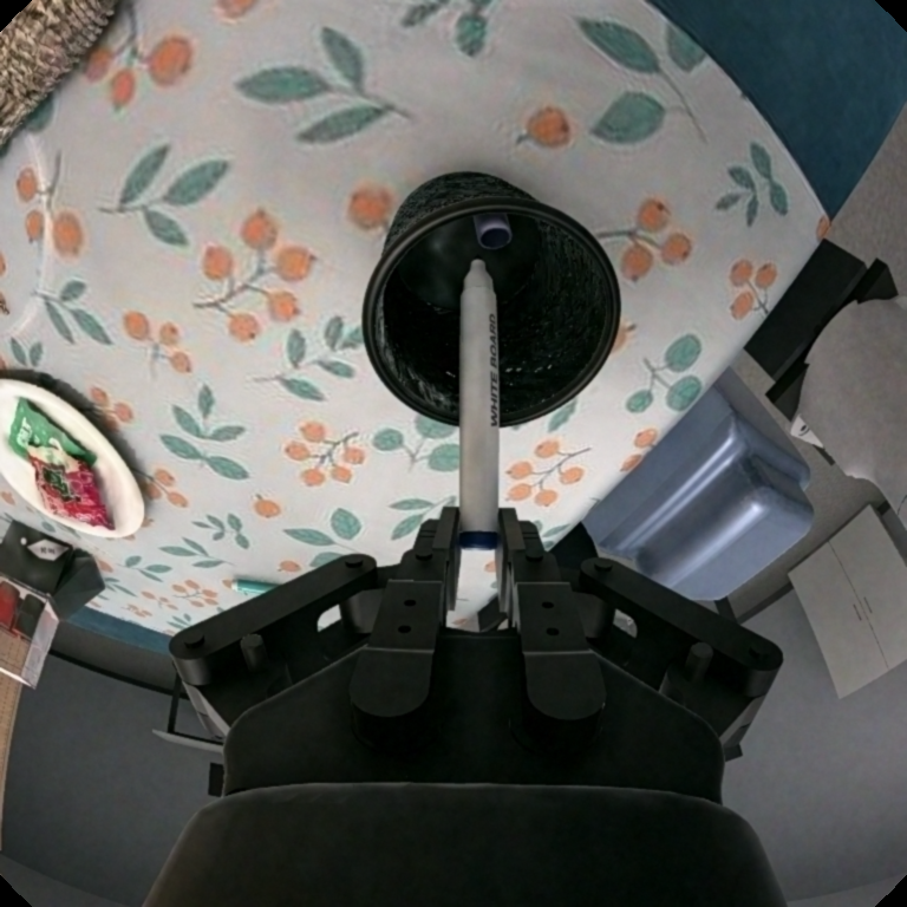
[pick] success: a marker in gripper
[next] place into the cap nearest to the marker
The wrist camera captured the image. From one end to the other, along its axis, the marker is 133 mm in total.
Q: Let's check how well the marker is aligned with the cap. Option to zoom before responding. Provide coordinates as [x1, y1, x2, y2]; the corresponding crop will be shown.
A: [410, 190, 530, 310]
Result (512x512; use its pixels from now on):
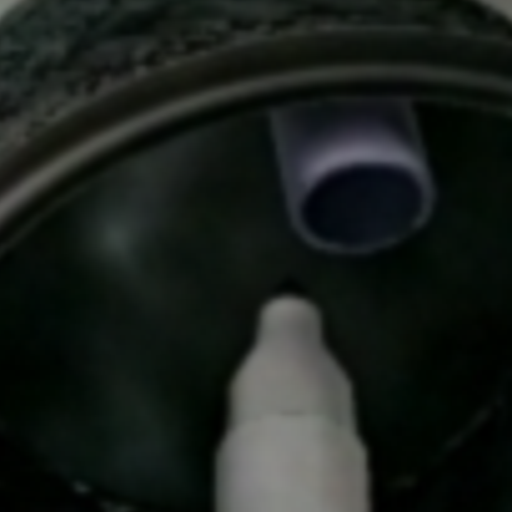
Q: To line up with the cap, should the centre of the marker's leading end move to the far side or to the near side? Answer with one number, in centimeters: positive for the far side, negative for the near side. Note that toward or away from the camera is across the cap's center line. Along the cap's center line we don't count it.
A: -0.62
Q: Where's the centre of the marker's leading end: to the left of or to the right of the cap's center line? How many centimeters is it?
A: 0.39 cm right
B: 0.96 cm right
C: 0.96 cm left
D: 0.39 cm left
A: C
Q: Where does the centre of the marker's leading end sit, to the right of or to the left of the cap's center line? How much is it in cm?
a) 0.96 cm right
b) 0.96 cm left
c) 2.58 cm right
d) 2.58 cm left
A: b
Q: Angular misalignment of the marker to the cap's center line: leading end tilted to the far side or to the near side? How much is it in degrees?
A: far side, 5.8°
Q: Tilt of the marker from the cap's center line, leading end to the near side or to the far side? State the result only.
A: far side
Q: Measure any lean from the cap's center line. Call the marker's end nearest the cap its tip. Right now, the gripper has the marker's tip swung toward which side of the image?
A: Right
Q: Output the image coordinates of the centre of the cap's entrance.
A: [362, 207]
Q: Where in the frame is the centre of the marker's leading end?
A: [288, 278]
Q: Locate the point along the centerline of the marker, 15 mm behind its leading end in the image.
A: [290, 378]
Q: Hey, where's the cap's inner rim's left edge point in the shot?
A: [301, 218]
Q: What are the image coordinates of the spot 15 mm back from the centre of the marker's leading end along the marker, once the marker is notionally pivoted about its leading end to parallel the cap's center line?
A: [309, 384]
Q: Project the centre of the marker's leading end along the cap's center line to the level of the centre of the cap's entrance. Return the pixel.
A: [284, 257]
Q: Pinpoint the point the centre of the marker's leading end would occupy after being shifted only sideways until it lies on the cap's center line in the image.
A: [367, 228]
